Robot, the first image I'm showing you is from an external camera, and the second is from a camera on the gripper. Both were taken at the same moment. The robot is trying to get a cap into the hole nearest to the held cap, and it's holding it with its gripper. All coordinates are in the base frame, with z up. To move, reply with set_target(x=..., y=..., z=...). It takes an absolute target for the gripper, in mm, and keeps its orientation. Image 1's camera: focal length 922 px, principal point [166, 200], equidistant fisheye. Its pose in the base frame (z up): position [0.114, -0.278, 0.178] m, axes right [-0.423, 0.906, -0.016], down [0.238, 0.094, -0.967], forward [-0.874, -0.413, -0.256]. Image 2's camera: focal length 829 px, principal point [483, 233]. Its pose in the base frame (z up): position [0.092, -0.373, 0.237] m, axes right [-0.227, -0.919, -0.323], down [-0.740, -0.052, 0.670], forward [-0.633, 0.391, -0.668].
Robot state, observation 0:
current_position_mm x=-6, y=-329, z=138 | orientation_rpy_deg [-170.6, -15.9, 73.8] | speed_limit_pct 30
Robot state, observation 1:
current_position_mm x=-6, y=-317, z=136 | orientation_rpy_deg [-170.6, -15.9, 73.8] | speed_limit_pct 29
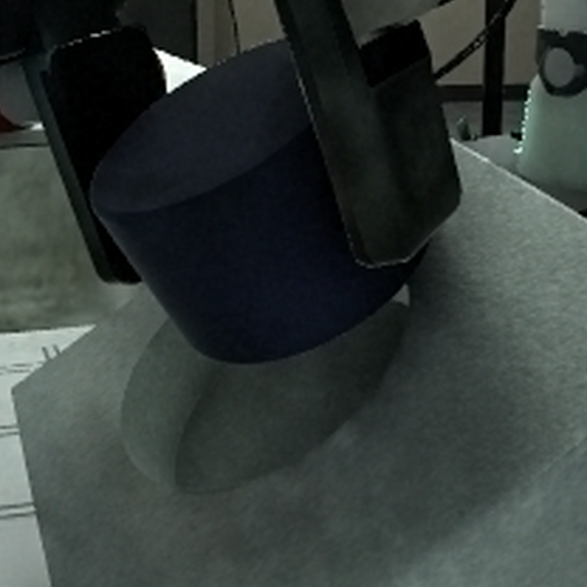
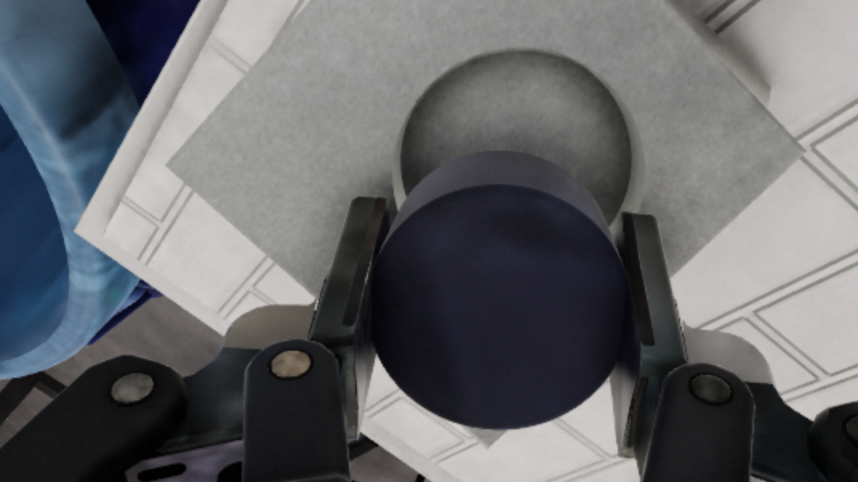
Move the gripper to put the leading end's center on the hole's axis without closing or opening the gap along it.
set_target(x=7, y=-321, z=127)
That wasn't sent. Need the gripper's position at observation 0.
x=-6, y=-329, z=138
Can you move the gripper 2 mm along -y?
set_target(x=-6, y=-319, z=136)
